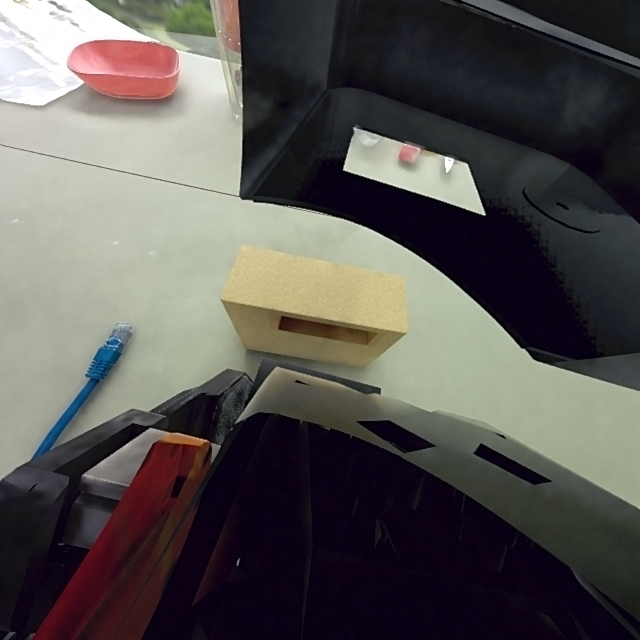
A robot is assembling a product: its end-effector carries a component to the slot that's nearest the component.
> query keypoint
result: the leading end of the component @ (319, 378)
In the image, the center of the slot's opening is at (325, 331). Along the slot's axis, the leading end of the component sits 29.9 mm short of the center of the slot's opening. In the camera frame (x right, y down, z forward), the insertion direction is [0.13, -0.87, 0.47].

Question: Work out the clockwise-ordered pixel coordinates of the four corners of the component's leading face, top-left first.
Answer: (262, 356), (381, 387), (367, 396), (263, 369)
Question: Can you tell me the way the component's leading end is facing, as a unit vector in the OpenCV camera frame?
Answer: [0.20, -0.82, 0.54]
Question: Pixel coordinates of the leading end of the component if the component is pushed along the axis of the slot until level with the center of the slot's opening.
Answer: (326, 324)
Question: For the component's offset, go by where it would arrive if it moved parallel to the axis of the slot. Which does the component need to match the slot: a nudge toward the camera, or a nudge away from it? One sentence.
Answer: It needs a nudge away from the camera.
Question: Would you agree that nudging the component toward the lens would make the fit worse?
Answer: Yes
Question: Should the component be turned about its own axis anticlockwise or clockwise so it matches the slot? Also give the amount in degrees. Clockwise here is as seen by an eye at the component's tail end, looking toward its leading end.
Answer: 2.1° anticlockwise
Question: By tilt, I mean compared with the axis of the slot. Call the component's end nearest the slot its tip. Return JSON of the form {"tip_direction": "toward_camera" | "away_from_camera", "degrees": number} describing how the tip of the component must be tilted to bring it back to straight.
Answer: {"tip_direction": "toward_camera", "degrees": 4.5}
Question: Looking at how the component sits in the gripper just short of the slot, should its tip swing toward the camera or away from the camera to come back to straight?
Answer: Its tip should swing 4.5° toward the camera.
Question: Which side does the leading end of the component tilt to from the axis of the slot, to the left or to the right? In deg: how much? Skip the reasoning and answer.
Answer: 4.3° right
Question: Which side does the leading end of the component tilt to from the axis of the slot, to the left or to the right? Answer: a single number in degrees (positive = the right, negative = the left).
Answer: 4.3
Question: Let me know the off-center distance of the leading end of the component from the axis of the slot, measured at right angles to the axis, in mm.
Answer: 9.3
